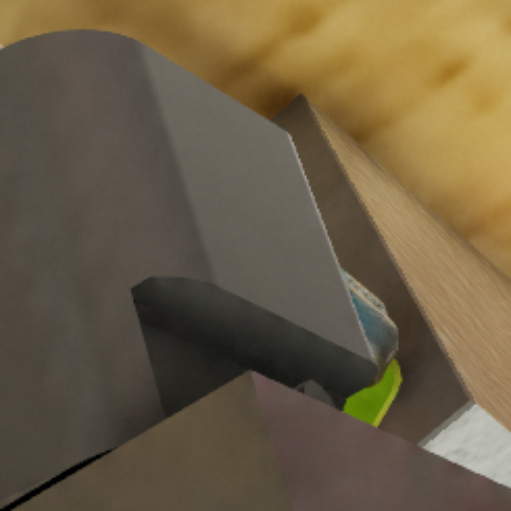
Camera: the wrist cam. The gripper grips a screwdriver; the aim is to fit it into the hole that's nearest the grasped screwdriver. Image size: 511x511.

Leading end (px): (366, 359)
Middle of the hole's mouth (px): (331, 401)
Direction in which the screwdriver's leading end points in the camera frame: [0.71, 0.58, 0.41]
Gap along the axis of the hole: 1 mm
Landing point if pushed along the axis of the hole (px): (369, 362)
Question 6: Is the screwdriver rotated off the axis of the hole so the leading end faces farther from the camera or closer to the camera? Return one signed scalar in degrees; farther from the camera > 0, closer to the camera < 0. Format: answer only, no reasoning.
4
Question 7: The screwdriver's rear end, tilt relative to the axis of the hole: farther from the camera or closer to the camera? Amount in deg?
4° closer
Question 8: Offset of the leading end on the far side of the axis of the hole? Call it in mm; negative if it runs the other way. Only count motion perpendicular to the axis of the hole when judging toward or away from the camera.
-1
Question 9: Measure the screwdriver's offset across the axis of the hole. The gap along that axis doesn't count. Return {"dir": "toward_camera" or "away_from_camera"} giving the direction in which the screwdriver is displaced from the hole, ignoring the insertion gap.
{"dir": "toward_camera"}
